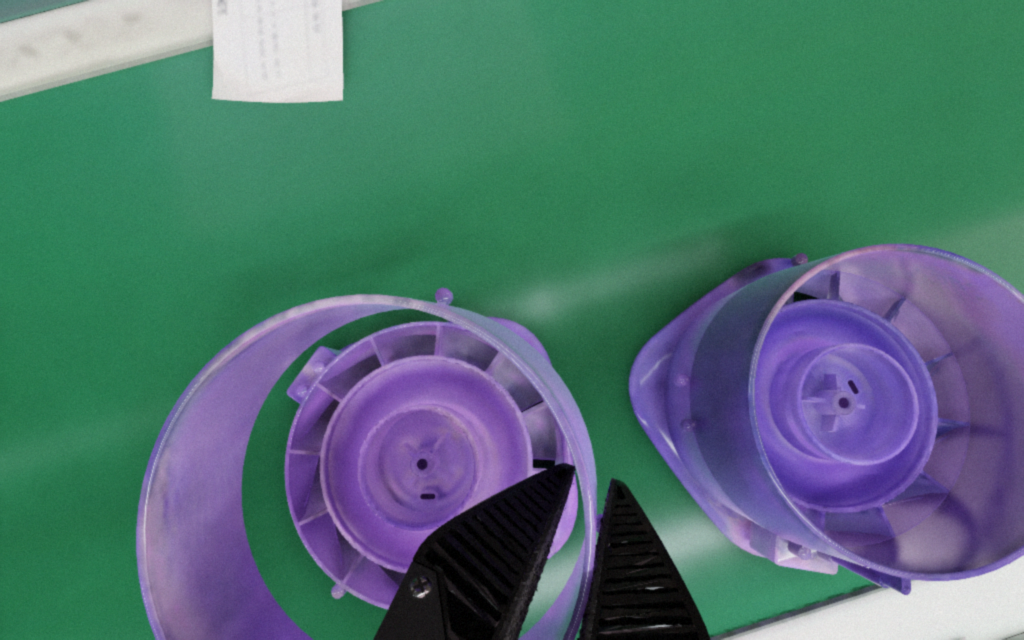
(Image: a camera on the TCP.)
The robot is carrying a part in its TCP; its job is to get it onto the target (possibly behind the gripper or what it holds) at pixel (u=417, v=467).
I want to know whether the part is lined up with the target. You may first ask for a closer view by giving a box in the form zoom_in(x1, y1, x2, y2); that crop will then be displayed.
zoom_in(30, 30, 640, 640)
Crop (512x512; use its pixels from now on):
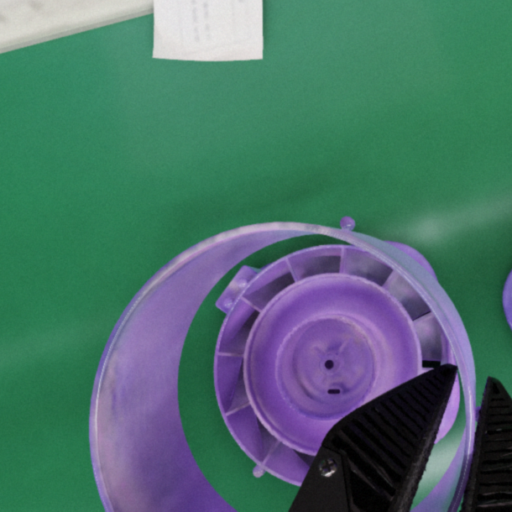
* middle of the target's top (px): [325, 367]
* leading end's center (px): [320, 381]
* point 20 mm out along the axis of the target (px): [316, 373]
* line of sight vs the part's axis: 19°
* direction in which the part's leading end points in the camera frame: [0.07, 0.10, 0.99]
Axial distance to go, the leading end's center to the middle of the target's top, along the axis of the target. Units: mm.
Hard to tell from nearly end-on: about 30 to 53 mm. A look from the side would help.
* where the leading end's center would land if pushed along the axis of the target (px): [334, 369]
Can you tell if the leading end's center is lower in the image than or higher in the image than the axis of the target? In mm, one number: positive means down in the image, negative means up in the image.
1
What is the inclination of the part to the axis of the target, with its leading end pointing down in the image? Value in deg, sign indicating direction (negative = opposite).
-3
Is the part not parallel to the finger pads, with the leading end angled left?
yes
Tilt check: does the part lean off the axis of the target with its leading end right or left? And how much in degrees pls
right, 4°
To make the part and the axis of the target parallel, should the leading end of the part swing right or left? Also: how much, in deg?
left, 4°
